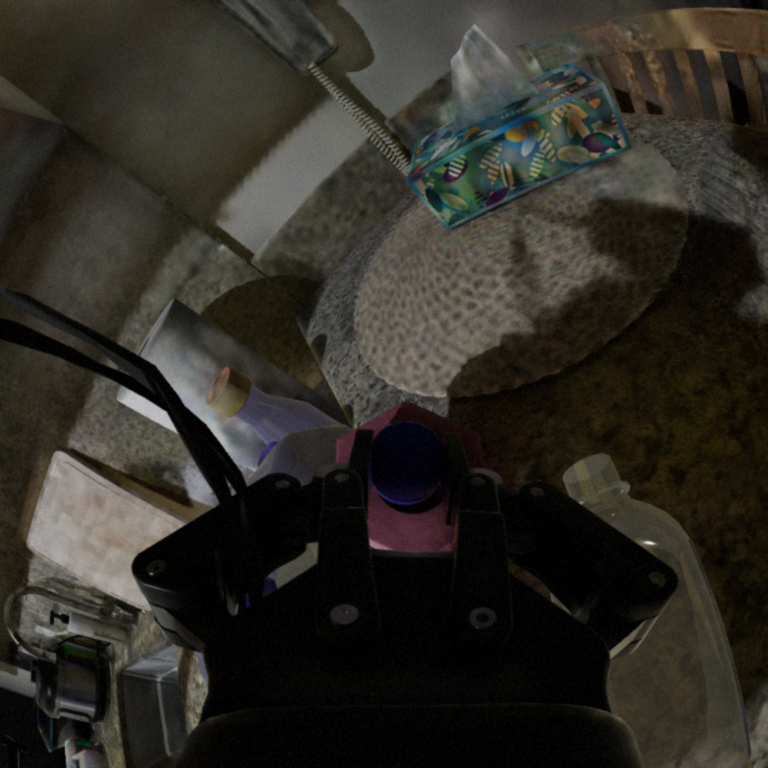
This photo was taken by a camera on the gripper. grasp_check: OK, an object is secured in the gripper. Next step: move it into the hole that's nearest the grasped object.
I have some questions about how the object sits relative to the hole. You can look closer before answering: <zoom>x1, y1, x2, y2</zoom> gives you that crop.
<zoom>320, 400, 510, 590</zoom>
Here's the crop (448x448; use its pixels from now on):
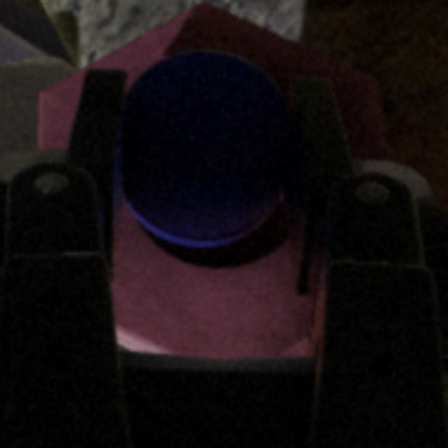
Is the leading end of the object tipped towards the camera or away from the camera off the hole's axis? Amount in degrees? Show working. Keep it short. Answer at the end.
If it were straight, the object would be seen about 19° from end-on
It's seen about 26° from end-on
Its back end leans 26 - 19 = 7° away from the camera, so its leading end points towards the camera
So: Towards, 7 degrees
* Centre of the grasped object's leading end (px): (201, 170)
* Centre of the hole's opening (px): (218, 179)
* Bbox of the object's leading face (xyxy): [118, 99, 283, 247]
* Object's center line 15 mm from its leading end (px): (205, 131)
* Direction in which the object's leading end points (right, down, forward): [0.00, 0.64, 0.77]
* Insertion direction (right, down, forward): [-0.01, 0.53, 0.85]
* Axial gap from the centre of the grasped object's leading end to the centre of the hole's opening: 4.7 mm
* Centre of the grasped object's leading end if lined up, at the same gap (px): (220, 171)
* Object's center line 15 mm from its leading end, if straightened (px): (206, 141)
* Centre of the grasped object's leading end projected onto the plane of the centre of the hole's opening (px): (199, 178)
